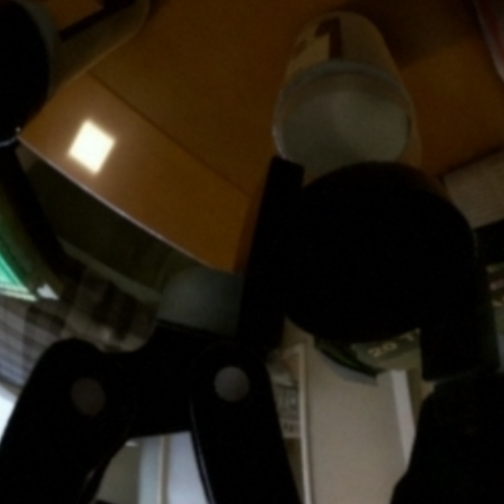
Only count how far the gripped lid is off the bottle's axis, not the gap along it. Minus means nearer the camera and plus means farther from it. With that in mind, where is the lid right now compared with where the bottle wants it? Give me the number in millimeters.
+10.4 mm
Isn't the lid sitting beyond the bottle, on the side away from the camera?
Yes
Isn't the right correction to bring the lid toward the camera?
Yes
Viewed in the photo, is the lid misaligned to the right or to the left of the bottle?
Right
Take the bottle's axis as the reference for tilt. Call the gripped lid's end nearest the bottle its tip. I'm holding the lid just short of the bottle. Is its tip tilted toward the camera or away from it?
Away from the camera.
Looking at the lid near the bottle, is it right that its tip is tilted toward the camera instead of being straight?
No
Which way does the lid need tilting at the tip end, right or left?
Right
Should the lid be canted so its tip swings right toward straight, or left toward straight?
Right
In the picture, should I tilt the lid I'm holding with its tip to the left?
No
